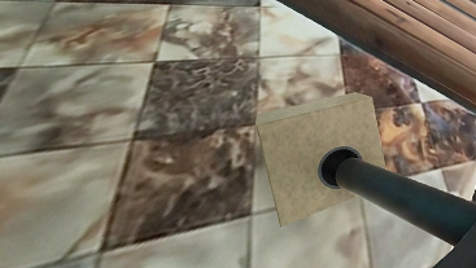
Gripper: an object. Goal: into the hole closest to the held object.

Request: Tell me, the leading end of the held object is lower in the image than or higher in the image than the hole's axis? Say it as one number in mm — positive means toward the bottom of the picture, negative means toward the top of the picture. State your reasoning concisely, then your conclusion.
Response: Leading end at (349, 172), hole at (341, 167)
Gap along the axis ≈ 5.2 mm
Pushed straight in, it lands at (347, 170)
Its miss has a component of 4.0 px toward the bottom of the picture
Scale that way ≈ 1.67 px/mm
Offset = 4.0 / 1.67 = 2.4 mm
So: +2.4
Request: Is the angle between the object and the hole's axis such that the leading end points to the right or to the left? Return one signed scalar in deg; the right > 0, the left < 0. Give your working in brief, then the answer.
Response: Leading end at (349, 172)
50 mm back along its center line: (404, 197)
If it were straight, that would be at (376, 205)
The difference has a component of 30.1 px to the right
At about 2.15 px/mm, that's 30.1 / 2.15 = 14.0 mm
Its tail end leans asin(14.0 / 50) = 16° that way, so its leading end points to the left
So: -16
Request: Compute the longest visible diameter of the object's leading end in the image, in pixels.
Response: 33 px
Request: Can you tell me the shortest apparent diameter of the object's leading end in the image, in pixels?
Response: 25 px
